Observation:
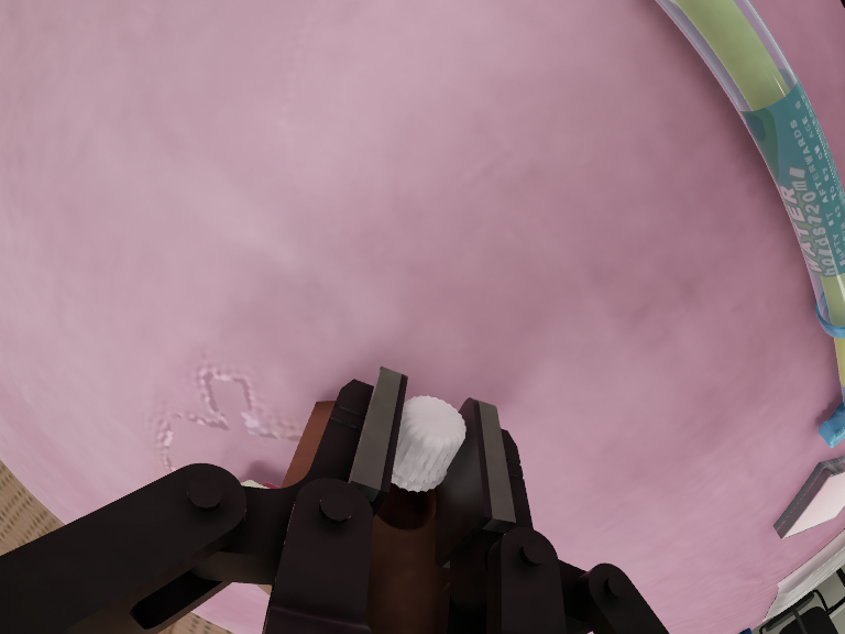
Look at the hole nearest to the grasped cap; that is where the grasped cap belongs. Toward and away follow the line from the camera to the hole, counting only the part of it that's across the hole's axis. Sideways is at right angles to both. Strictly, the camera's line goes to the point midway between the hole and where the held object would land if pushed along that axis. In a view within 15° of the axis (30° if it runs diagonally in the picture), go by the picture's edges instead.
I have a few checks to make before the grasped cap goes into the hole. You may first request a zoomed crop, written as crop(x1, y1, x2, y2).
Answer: crop(280, 400, 480, 600)
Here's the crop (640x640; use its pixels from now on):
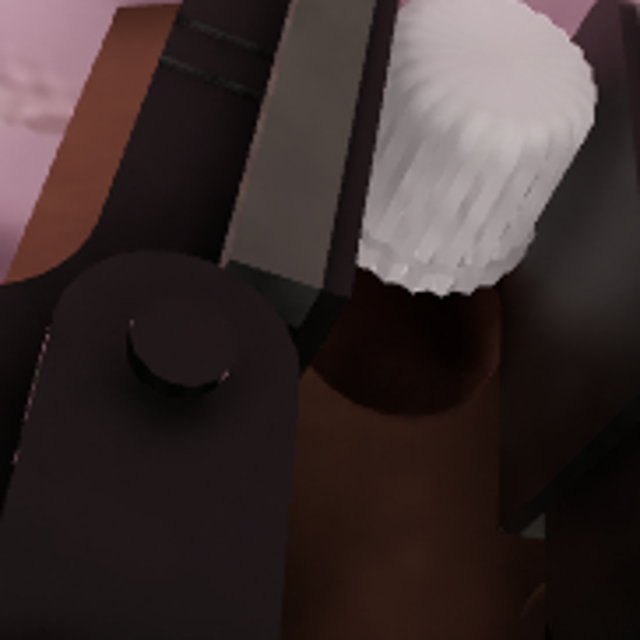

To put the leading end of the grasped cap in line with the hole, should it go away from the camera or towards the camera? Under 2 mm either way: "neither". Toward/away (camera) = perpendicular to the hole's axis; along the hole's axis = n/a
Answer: Towards

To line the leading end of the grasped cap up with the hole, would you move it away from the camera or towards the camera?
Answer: Towards

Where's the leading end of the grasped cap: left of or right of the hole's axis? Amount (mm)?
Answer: Left, 3.5 mm

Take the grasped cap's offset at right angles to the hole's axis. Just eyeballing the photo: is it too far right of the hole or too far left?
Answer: It's too far left.

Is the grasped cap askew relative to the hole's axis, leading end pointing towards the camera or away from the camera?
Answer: Towards

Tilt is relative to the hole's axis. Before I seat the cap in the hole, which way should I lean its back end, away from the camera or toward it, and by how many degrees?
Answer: Toward the camera, by 9 degrees.
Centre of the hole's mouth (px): [398, 312]
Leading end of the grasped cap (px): [420, 205]
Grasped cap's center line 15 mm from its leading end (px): [489, 75]
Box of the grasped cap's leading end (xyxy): [311, 122, 526, 298]
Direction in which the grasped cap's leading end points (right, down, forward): [-0.34, 0.83, 0.44]
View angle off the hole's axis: 30 degrees

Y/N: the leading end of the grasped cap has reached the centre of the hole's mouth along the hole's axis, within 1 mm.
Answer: No
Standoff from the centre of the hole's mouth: 9.0 mm
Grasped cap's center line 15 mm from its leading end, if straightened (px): [489, 102]
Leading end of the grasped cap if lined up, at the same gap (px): [434, 266]
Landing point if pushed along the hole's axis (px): [386, 255]
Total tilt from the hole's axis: 10 degrees
